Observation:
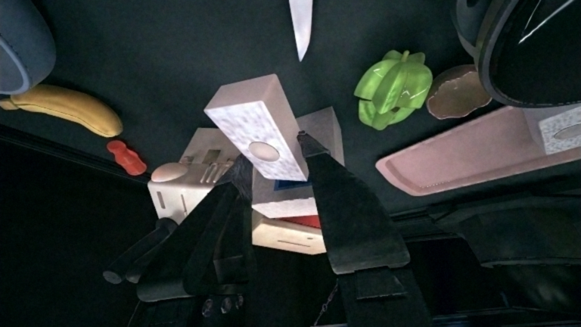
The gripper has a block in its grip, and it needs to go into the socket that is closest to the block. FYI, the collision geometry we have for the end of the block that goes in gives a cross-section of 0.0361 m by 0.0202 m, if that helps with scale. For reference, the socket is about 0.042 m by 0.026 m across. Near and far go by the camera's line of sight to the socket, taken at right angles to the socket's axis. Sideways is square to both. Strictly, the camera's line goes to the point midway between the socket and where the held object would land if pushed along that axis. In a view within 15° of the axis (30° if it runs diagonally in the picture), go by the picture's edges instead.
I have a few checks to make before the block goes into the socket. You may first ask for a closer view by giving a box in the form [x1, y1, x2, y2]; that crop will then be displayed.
[160, 50, 340, 230]
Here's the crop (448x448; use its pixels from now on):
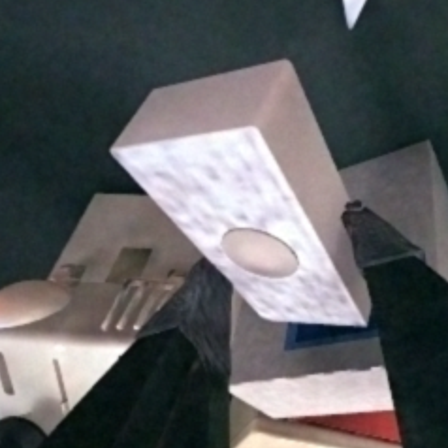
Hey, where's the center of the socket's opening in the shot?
[347, 303]
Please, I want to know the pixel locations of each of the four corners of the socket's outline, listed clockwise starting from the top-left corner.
[303, 285], [401, 264], [401, 325], [295, 342]
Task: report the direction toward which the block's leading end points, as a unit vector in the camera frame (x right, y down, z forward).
[0.34, 0.55, 0.76]
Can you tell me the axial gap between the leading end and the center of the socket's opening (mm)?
21
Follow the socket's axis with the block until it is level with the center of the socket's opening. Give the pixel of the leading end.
[349, 327]
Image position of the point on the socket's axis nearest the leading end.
[321, 271]
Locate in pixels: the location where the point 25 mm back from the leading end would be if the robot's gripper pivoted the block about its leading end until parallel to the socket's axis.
[279, 250]
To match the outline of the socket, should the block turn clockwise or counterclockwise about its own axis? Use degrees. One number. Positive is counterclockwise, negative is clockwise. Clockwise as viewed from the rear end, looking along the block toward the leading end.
9
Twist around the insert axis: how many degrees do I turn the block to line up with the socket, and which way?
9°, counterclockwise
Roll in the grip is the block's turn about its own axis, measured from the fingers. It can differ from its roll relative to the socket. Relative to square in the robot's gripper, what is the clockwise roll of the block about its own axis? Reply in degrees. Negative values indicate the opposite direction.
20
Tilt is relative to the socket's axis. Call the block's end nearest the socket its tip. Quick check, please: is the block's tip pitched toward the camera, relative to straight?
No
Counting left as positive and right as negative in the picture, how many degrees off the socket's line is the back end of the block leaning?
-6°
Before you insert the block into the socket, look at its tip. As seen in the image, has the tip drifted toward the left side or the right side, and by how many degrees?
The left side, 6 degrees
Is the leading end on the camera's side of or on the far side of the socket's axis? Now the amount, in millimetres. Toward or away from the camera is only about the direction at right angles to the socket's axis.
9 mm to the camera's side
